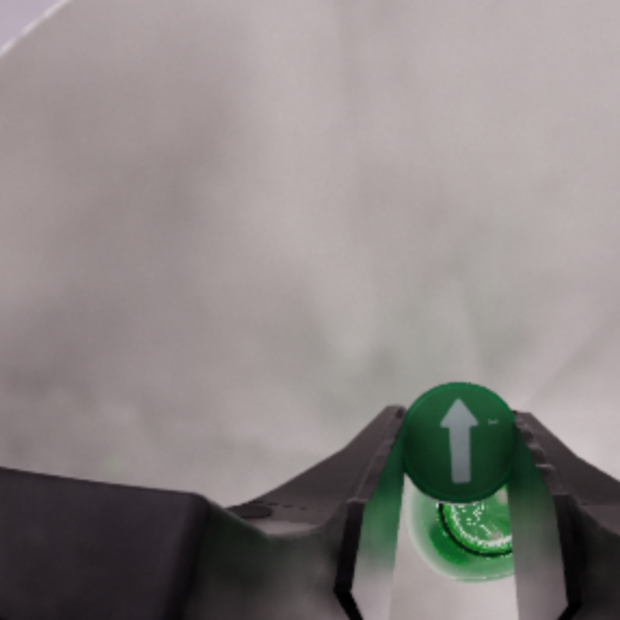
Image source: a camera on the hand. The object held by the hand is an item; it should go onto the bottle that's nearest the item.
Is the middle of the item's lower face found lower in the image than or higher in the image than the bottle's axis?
higher

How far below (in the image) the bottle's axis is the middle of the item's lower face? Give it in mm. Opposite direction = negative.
-14.5

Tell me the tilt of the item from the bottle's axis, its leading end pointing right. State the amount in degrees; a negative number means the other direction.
-0.9

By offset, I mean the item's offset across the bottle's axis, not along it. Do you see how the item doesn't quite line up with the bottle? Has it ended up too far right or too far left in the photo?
It's ended up too far left.

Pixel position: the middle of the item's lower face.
(458, 447)

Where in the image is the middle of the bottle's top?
(494, 504)

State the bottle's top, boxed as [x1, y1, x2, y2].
[448, 459, 539, 549]

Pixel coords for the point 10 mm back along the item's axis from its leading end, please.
(459, 442)

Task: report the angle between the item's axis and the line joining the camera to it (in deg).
6.6°

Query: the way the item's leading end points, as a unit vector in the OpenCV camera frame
[0.01, 0.26, 0.97]

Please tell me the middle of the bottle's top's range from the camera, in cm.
15.6 cm

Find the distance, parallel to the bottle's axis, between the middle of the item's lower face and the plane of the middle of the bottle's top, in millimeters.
Hard to tell from nearly end-on: roughly 5 to 22 mm. A look from the side would help.

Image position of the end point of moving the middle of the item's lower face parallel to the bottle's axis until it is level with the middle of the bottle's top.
(458, 452)
